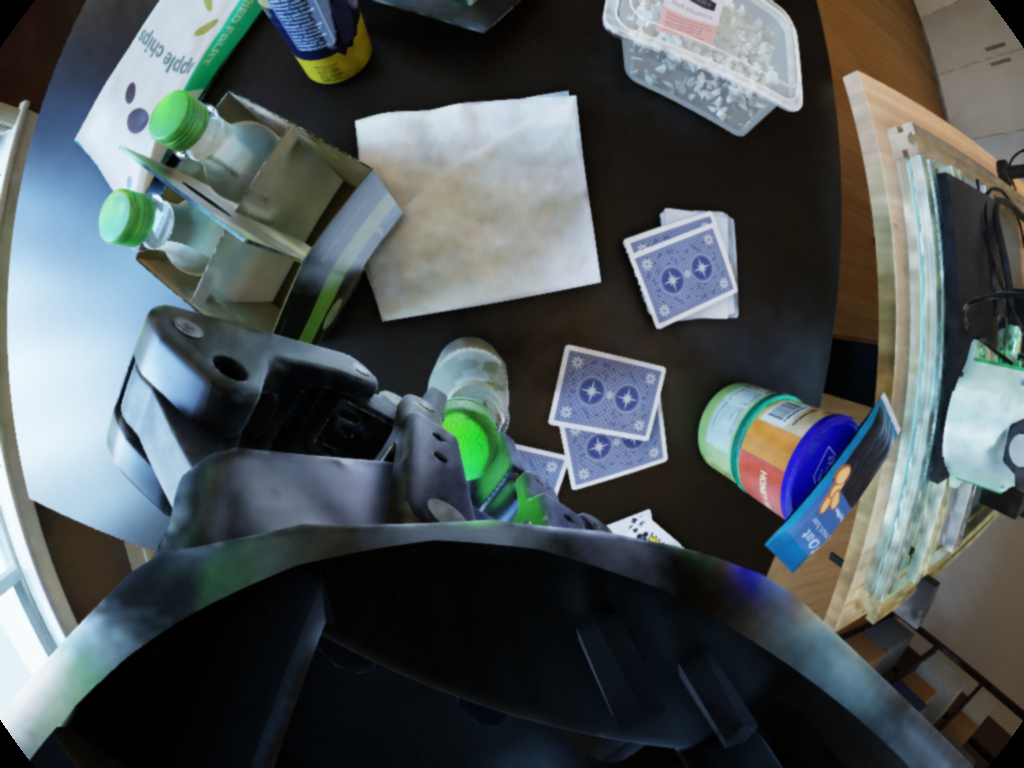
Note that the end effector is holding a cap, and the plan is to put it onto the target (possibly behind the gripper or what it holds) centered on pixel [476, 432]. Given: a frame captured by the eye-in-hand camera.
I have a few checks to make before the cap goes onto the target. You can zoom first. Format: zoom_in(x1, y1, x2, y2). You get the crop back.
zoom_in(410, 360, 540, 490)
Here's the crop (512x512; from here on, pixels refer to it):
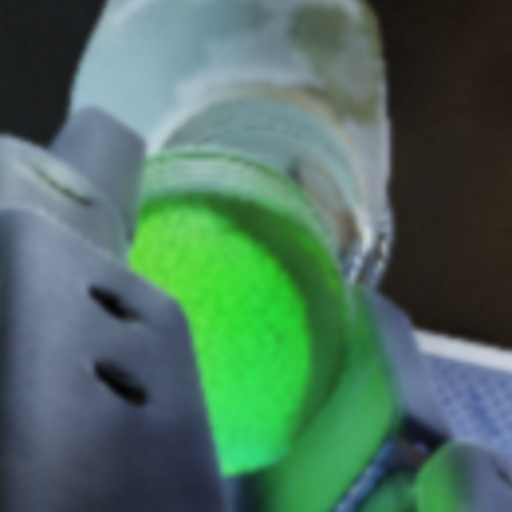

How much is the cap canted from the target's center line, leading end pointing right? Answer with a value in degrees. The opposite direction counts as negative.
-0.7

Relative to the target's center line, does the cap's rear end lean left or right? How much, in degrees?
0.7° right

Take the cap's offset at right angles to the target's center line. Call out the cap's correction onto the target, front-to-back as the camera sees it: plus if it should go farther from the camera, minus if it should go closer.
+3 mm

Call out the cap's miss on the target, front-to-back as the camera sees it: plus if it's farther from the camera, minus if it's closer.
-3 mm

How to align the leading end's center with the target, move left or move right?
Right

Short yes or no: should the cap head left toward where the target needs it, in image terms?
No

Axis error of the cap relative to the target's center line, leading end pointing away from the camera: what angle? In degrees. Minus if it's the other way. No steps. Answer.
0.5
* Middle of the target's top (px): [263, 286]
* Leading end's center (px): [199, 282]
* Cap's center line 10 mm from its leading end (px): [201, 315]
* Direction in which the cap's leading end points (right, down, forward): [-0.13, -0.17, 0.98]
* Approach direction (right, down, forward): [-0.12, -0.18, 0.98]
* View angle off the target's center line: 17.3°
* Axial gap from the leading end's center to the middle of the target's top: 6 mm
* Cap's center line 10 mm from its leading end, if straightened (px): [199, 316]
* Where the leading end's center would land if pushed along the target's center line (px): [199, 264]
